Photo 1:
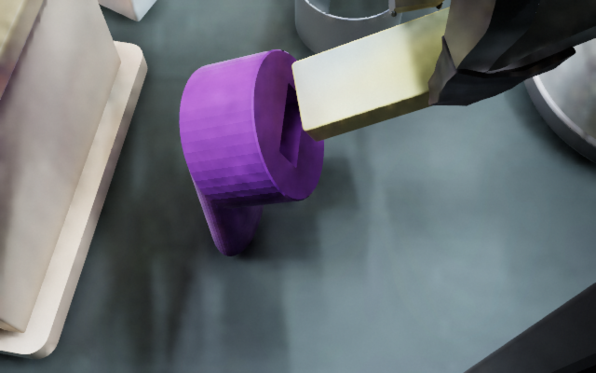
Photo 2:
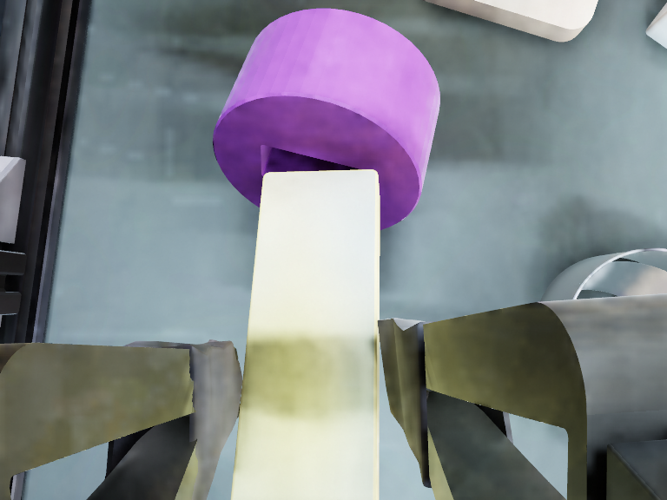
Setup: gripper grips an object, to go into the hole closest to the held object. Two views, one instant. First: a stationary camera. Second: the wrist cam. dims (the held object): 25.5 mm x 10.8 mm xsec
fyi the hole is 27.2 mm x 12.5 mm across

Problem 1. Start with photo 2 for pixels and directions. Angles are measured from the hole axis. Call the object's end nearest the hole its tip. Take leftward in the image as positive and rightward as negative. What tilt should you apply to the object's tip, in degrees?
-12°

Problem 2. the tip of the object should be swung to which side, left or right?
right

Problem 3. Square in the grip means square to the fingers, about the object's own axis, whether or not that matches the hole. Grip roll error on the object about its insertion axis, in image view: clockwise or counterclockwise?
counterclockwise

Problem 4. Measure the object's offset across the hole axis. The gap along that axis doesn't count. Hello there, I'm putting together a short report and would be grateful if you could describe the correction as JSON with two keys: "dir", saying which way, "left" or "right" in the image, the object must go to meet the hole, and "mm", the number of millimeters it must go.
{"dir": "left", "mm": 2.4}

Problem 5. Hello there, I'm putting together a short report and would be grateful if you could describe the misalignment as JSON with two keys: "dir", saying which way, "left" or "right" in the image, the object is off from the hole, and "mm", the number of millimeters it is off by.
{"dir": "right", "mm": 2.4}

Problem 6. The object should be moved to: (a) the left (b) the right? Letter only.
a

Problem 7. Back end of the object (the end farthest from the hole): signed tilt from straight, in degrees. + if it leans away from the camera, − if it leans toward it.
2°

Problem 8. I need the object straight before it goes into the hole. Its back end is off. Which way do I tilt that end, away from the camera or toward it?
Toward the camera.

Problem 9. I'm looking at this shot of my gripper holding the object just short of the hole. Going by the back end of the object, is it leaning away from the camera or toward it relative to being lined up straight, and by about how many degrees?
Away from the camera, 2°

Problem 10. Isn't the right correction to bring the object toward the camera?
No

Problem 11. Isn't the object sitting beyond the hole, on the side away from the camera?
No

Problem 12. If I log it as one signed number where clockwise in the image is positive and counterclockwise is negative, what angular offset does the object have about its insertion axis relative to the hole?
-10°

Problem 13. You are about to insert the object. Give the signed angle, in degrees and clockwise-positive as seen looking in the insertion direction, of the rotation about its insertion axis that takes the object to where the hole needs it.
+10°

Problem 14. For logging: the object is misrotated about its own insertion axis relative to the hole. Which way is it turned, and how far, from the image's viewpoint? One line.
counterclockwise 10 degrees
